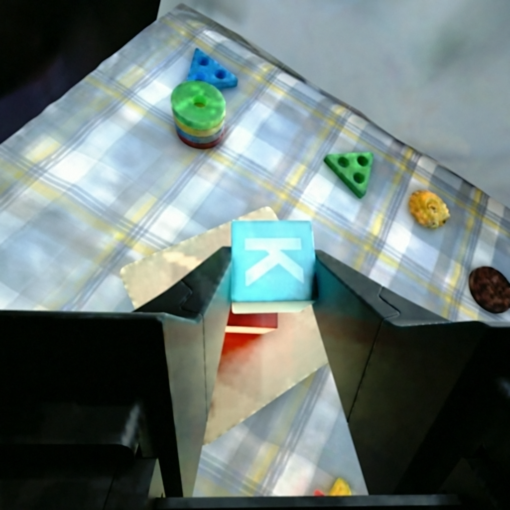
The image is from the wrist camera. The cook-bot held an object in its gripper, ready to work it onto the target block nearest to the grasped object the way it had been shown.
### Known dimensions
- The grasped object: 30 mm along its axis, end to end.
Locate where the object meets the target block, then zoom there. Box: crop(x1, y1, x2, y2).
crop(160, 220, 310, 370)
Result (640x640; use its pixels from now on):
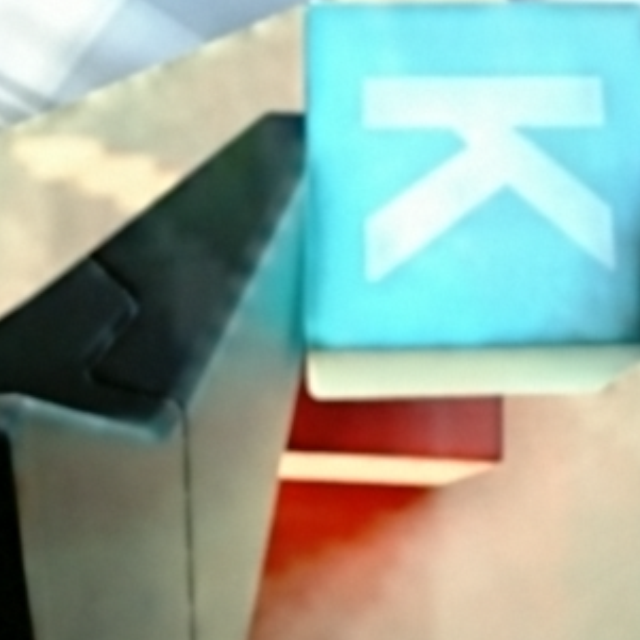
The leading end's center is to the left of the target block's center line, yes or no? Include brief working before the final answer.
Leading end at [450, 251], target block at [388, 334]
Gap along the axis ≈ 27.2 mm
Pushed straight on, it lands at [396, 307]
Its miss has a component of 7.2 px to the right
Scale that way ≈ 8.07 px/mm
Offset = 7.2 / 8.07 = 0.9 mm
So: No
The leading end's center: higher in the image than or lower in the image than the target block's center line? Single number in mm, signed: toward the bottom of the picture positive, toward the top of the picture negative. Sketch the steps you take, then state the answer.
Leading end at [450, 251], target block at [388, 334]
Gap along the axis ≈ 27.2 mm
Pushed straight on, it lands at [396, 307]
Its miss has a component of 27.8 px toward the top of the picture
Scale that way ≈ 8.14 px/mm
Offset = 27.8 / 8.14 = 3.4 mm
So: -3.4
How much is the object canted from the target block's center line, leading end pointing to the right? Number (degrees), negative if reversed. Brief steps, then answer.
Leading end at [450, 251]
30 mm back along its center line: [486, 165]
If it were straight, that would be at [542, 159]
The difference has a component of 55.3 px to the left
At about 11.98 px/mm, that's 55.3 / 11.98 = 4.6 mm
Its rear end leans asin(4.6 / 30) = 9° that way, so its leading end points to the right
So: 9
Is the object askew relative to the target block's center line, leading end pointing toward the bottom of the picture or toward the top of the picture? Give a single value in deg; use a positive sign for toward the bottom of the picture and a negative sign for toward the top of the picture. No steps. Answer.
-1
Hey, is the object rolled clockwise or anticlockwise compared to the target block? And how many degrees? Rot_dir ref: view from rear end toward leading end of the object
Anticlockwise, 3°
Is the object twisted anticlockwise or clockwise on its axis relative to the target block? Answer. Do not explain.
Anticlockwise
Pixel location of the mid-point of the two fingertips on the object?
[451, 173]
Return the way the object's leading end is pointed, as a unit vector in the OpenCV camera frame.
[-0.06, 0.31, 0.95]
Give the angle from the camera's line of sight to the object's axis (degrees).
14°
